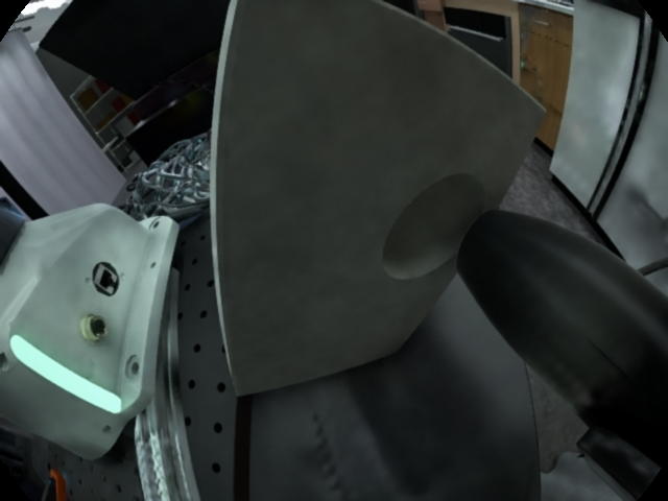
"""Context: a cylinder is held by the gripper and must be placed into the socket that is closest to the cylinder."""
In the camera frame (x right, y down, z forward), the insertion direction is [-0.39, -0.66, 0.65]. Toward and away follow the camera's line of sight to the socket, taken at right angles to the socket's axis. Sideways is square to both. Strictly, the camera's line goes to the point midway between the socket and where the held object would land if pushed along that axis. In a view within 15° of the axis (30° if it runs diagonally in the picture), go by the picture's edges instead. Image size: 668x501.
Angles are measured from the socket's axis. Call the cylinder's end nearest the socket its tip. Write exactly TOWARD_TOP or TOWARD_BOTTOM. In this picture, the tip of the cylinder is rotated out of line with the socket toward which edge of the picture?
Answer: TOWARD_BOTTOM
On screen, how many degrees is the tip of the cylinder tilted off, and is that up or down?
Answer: 10.3°, down
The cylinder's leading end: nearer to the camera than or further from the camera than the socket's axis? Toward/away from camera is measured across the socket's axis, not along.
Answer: further
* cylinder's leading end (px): (477, 241)
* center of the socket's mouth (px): (438, 232)
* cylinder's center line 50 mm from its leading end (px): (599, 334)
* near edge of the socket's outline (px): (406, 205)
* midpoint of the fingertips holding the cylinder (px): (637, 381)
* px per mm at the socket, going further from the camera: 1.7
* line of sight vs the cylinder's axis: 64.8°
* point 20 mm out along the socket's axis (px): (483, 280)
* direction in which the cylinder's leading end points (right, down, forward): [-0.45, -0.50, 0.74]
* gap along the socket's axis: 4 mm
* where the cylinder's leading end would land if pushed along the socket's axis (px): (469, 233)
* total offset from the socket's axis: 18 mm
